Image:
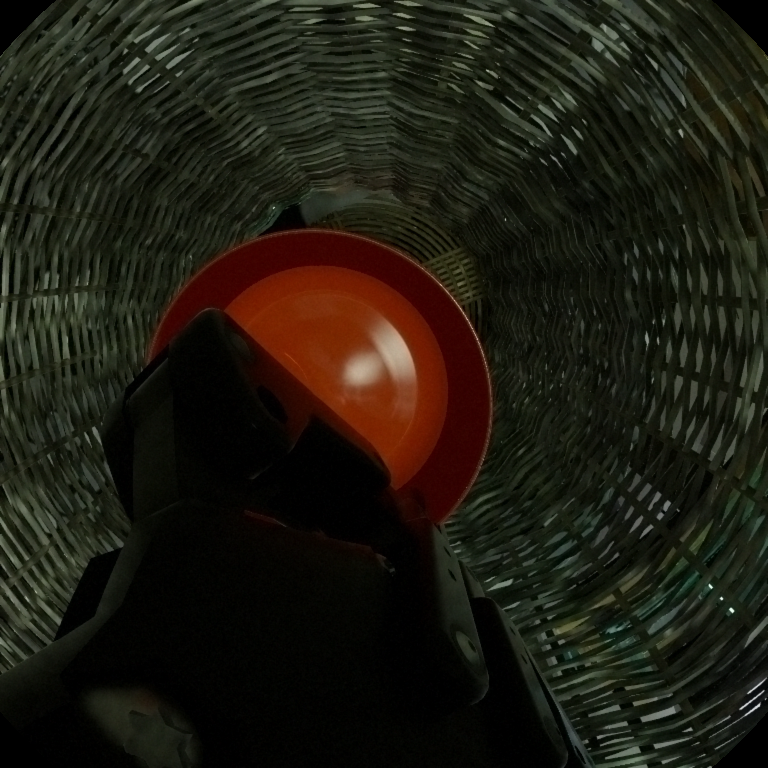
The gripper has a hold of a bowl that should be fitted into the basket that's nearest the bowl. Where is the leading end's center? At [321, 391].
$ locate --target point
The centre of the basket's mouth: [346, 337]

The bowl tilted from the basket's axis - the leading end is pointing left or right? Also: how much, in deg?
2° left
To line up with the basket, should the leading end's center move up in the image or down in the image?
Up
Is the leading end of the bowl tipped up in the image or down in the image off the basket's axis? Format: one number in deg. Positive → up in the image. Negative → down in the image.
-5
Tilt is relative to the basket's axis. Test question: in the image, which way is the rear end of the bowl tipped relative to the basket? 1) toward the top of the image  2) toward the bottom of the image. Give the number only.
1
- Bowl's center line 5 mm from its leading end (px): [320, 394]
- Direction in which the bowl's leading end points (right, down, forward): [-0.07, -0.21, 0.98]
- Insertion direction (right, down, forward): [-0.05, -0.29, 0.95]
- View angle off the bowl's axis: 14°
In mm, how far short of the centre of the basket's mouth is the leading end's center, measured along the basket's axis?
Can't tell exactly from nearly end-on: probably 10 to 28 mm. A look from the side would settle it.
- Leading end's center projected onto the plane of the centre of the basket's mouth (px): [327, 375]
